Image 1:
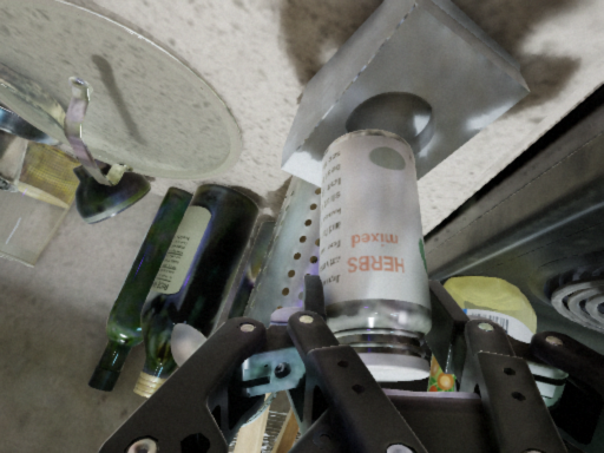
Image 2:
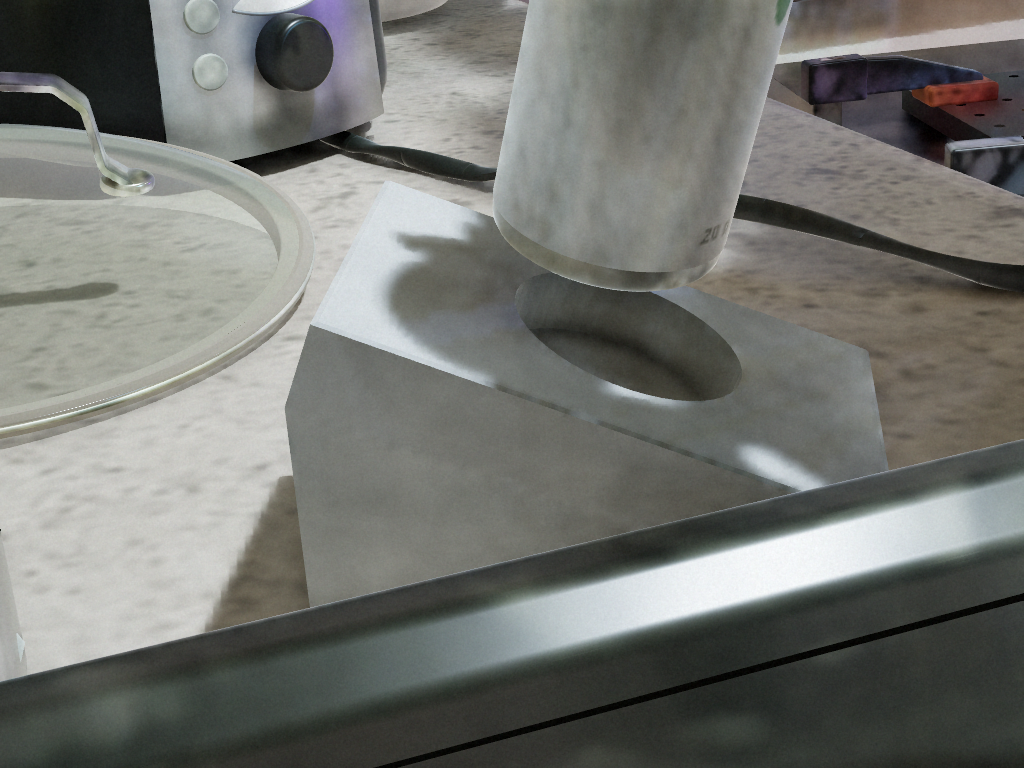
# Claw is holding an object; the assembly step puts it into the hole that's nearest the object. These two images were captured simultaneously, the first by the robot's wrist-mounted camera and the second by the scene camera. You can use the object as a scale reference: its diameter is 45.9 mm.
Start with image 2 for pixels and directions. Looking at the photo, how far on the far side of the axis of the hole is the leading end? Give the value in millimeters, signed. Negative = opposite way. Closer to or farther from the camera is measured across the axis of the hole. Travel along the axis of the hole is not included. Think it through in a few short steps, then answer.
Image 2: leading end at (603, 239), hole at (629, 333)
Image 1: leading end at (366, 156), hole at (389, 131)
Let g be the gap along the axis, d the offset away from image 2's camera, and s the offset to the right in image 2
s ≈ -11.4 mm
In image 2 it looks 15.0 mm out along the axis: 0.91 g + 0.41 d + 0.01 s = 15.0
In image 1 it looks 10.4 mm out along the axis: 0.65 g - 0.61 d - 0.46 s = 10.4
Solving: g = 13.8 mm, d = 6.2 mm
So: 6.2
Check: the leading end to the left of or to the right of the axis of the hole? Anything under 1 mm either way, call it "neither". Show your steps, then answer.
Leading end at (603, 239), hole at (629, 333)
Gap along the axis ≈ 13.8 mm
Pushed straight in, it lands at (580, 300)
Its miss has a component of 57.9 px left
Scale that way ≈ 5.08 px/mm
Offset = 57.9 / 5.08 = 11.4 mm
So: Left
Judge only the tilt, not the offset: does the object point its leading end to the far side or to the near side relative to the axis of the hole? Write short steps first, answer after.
If it were straight, the object would be seen about 68° from end-on
It's seen about 64° from end-on
Its rear end leans 68 - 64 = 4° to the near side, so its leading end points to the far side
So: Far side
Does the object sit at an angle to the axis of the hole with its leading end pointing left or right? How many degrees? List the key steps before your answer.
Leading end at (603, 239)
30 mm back along its center line: (636, 98)
If it were straight, that would be at (658, 100)
The difference has a component of 20.2 px left
At about 5.37 px/mm, that's 20.2 / 5.37 = 3.8 mm
Its rear end leans asin(3.8 / 30) = 7° that way, so its leading end points right
So: 7° right
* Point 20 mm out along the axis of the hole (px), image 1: (393, 157)
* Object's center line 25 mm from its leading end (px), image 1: (368, 197)
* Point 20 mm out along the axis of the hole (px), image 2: (665, 244)
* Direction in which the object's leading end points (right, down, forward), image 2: [-0.18, 0.83, 0.53]
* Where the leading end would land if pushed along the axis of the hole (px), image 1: (365, 138)
